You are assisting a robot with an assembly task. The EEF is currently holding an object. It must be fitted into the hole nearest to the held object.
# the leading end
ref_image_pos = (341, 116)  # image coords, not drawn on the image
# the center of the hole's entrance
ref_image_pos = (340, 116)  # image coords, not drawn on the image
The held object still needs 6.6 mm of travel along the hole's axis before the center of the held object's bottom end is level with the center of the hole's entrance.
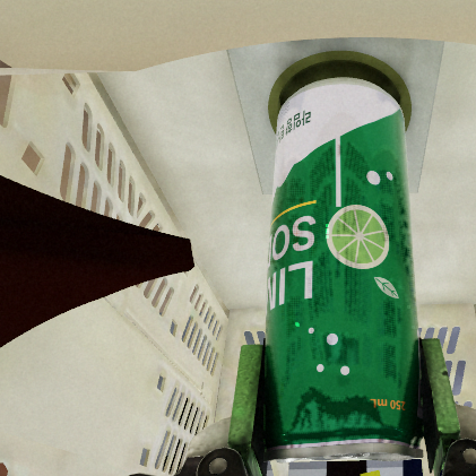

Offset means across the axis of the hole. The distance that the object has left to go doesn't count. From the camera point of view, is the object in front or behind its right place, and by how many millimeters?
In front, 5 mm
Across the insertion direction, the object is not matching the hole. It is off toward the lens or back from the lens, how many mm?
Toward the lens, 5 mm.
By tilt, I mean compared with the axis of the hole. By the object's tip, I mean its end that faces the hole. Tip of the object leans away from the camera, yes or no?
No
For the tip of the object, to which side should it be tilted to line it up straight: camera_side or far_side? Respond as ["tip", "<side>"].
["tip", "far_side"]
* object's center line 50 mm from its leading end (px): (342, 221)
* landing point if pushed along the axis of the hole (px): (341, 106)
